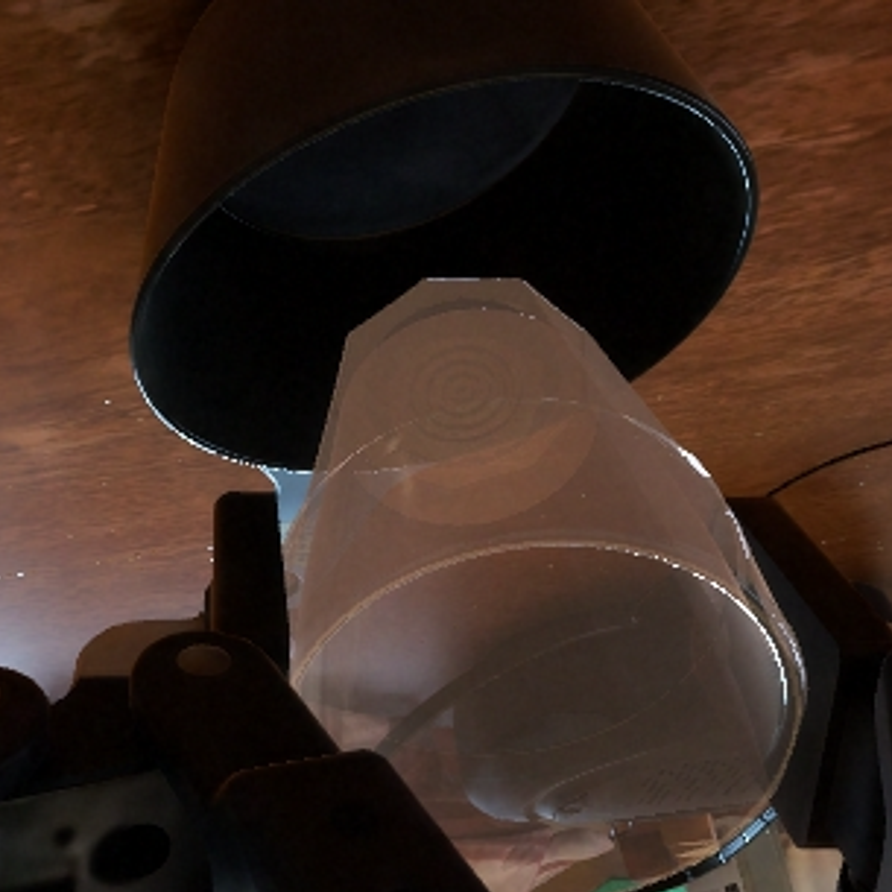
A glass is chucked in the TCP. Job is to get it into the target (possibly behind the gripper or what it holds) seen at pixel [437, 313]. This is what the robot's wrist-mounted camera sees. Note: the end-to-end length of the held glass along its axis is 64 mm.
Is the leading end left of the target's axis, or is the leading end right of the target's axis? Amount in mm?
1 mm right
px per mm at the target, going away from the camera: 3.8
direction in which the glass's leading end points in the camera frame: [0.02, -0.60, 0.80]
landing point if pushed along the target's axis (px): (444, 307)
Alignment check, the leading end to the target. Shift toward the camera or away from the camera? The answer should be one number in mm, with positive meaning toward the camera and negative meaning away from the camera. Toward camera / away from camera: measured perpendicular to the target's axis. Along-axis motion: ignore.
-1
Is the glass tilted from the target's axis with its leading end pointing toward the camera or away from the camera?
away
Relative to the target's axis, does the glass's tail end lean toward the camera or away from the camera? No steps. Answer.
toward
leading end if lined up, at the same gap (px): (453, 392)
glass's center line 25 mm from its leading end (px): (485, 501)
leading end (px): (461, 387)
